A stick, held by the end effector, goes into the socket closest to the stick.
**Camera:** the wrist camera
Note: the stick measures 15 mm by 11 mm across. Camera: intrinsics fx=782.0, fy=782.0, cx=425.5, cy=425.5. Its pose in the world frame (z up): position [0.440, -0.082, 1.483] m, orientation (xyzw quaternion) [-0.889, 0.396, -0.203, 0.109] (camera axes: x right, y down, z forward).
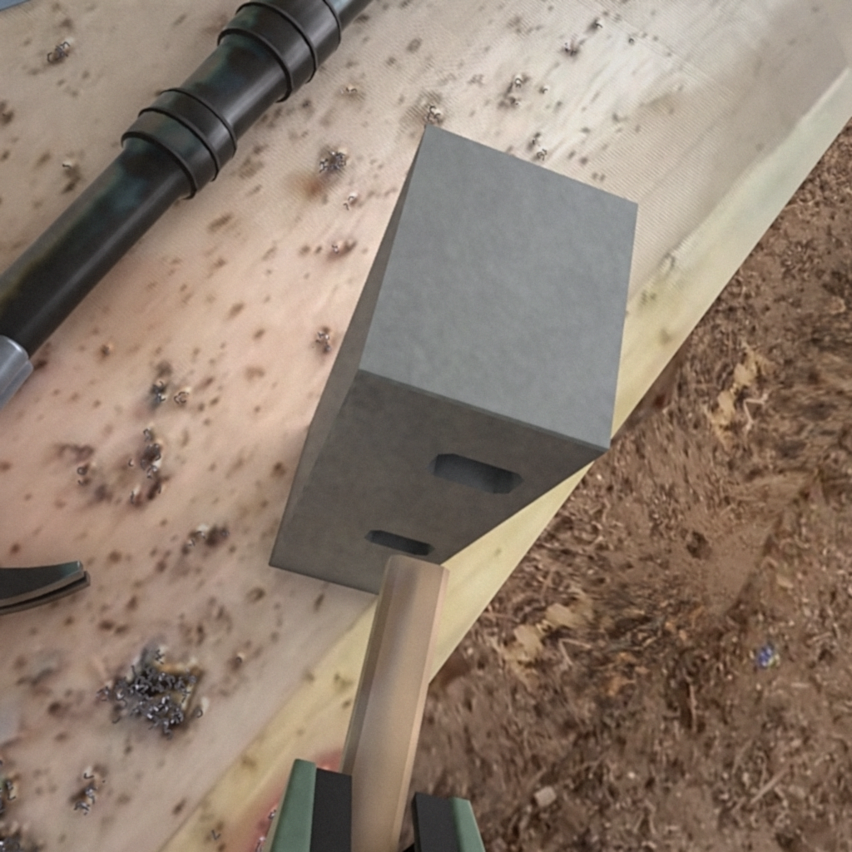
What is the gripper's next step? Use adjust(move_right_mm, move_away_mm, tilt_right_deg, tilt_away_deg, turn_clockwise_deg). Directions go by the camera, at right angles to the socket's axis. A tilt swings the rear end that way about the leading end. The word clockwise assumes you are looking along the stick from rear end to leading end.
adjust(-5.9, 5.6, 0, 4, 3)
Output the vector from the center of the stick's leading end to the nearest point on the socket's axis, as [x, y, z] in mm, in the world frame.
[-2.1, 4.1, -6.6]
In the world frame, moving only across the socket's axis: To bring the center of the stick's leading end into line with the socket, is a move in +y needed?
yes
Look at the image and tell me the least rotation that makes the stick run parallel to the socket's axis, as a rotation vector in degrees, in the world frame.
[2, -3, 1]
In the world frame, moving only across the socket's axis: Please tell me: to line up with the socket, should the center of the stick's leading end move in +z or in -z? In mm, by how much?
6.6 mm -z
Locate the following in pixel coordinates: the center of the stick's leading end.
(417, 566)
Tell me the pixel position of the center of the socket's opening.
(399, 543)
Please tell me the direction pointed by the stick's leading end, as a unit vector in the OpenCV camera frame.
[0.20, -0.86, 0.47]
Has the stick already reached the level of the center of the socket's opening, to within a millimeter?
no
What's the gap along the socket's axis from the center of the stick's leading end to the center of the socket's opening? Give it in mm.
6.4 mm
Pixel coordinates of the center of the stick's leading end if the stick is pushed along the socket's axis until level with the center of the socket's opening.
(423, 542)
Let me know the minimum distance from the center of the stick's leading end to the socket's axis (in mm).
8.1
